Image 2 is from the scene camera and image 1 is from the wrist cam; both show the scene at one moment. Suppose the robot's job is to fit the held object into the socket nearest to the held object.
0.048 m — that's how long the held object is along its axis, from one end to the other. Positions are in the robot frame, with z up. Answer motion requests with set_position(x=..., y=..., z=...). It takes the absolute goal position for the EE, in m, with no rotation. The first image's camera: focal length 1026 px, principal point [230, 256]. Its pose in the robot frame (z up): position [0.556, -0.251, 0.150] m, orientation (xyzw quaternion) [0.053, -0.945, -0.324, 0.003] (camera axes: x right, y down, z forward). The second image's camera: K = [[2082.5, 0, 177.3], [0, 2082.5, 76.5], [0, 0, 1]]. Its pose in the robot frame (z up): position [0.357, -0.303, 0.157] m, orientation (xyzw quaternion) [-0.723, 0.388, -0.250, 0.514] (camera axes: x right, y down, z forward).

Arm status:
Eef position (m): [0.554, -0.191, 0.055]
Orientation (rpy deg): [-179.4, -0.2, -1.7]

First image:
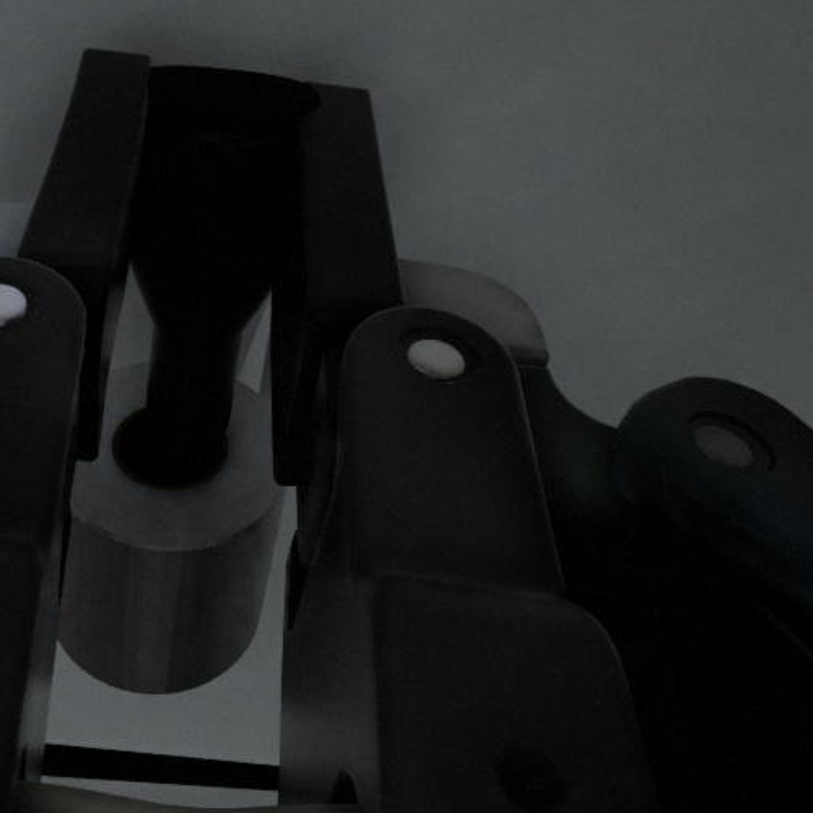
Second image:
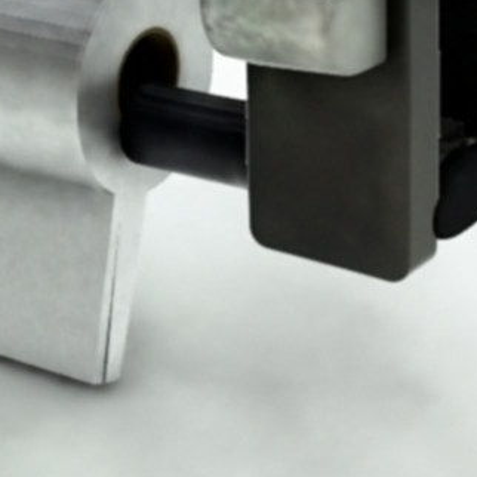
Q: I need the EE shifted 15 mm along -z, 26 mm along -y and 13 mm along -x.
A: set_position(x=0.541, y=-0.217, z=0.040)

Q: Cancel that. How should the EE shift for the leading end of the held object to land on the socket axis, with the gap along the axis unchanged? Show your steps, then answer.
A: Now at [0.554, -0.191, 0.055]
Move by [0.002, 0.000, 0.005]
x: 0.554 + 0.002 = 0.556
y: -0.191 + 0.000 = -0.191
z: 0.055 + 0.005 = 0.060
Final answer: set_position(x=0.556, y=-0.191, z=0.060)
